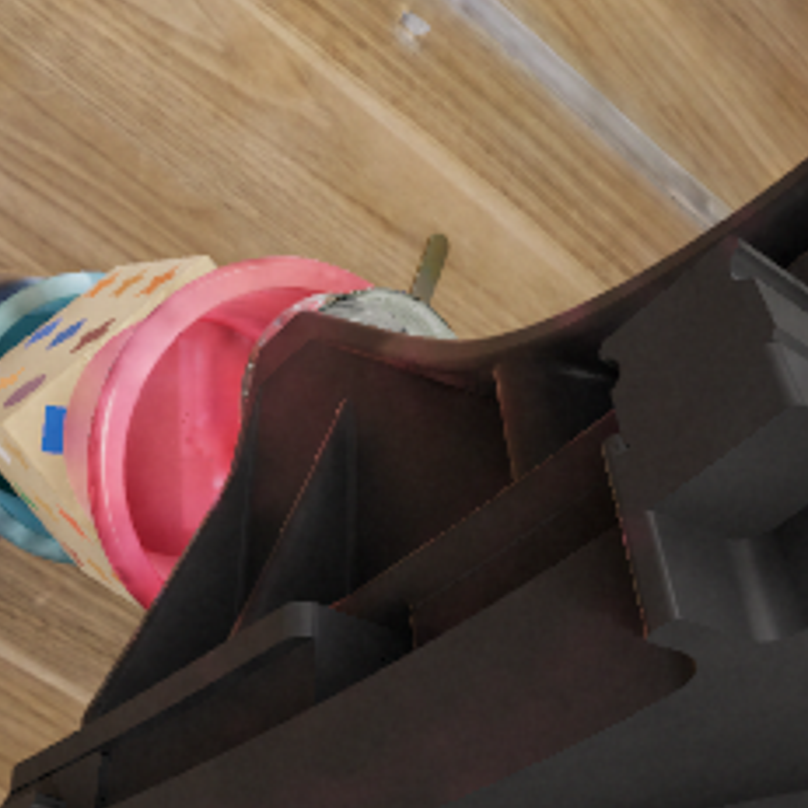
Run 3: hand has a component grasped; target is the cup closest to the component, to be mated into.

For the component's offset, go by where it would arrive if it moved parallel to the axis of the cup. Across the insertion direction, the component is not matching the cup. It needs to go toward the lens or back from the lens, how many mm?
Toward the lens, 3.8 mm.
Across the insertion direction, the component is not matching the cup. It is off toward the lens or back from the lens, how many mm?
Back from the lens, 3.8 mm.
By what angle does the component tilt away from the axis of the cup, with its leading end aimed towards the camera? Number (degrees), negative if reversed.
0
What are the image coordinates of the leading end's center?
(333, 400)
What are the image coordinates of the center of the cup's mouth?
(290, 461)
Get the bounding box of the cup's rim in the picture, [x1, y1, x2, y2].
[125, 288, 435, 628]
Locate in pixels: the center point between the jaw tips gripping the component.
(299, 335)
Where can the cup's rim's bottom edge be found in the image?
(261, 629)
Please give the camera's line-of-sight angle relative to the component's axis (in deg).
31
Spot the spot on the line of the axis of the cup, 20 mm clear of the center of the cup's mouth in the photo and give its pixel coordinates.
(352, 473)
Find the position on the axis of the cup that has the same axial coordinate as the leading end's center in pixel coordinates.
(302, 463)
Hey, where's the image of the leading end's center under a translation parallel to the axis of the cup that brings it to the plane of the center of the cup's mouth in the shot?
(321, 399)
